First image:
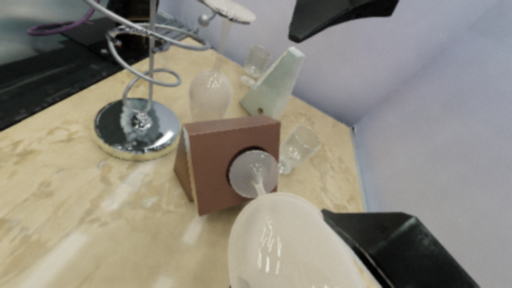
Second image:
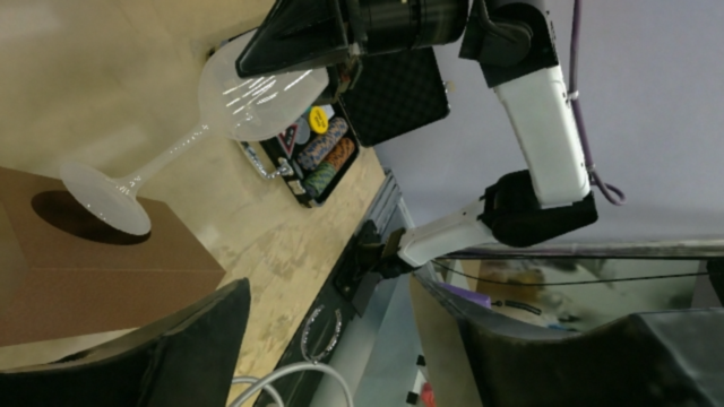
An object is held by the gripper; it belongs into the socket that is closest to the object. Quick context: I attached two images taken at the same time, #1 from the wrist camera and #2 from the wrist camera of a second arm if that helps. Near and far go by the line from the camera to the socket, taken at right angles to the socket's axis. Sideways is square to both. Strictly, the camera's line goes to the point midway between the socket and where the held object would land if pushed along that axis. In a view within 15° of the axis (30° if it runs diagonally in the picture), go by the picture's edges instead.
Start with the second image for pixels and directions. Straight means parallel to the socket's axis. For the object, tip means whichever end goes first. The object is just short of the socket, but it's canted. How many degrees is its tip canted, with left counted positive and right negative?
+20°
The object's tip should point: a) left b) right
b
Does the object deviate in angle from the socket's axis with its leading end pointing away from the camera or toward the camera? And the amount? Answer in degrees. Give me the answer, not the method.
toward, 1°
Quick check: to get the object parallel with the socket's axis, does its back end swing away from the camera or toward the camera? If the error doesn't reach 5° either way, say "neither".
neither
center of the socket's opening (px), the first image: (250, 169)
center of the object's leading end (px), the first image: (254, 174)
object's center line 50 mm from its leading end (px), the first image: (260, 190)
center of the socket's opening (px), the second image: (97, 217)
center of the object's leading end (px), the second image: (107, 200)
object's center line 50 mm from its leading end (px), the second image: (162, 160)
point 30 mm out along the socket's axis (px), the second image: (117, 184)
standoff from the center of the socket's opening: 15 mm
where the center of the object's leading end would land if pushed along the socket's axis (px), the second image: (97, 217)
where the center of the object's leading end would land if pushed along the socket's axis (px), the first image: (250, 169)
